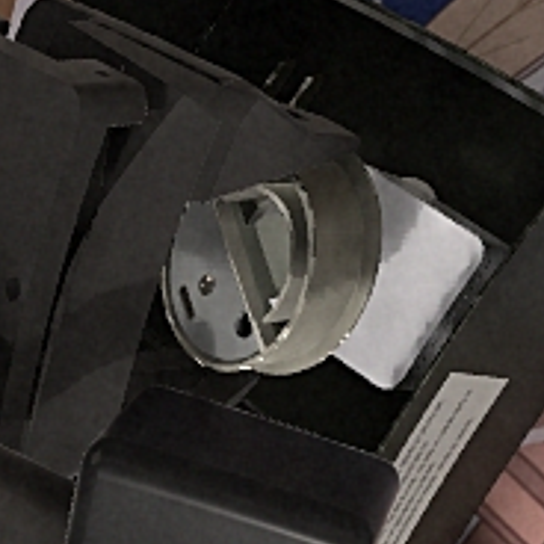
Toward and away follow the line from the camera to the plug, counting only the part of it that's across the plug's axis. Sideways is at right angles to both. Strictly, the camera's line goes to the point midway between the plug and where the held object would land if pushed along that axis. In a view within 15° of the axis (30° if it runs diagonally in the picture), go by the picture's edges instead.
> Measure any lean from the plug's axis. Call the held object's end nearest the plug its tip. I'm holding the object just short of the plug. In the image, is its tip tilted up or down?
Up
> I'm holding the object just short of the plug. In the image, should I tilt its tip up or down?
Down
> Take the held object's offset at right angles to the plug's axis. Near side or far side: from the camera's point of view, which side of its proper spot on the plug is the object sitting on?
Far side
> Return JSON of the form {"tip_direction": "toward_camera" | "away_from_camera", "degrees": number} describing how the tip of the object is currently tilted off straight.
{"tip_direction": "toward_camera", "degrees": 5.3}
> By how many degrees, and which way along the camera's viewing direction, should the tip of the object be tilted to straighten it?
5.3° away from the camera
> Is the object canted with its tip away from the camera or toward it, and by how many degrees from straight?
Tip toward the camera, 5.3°
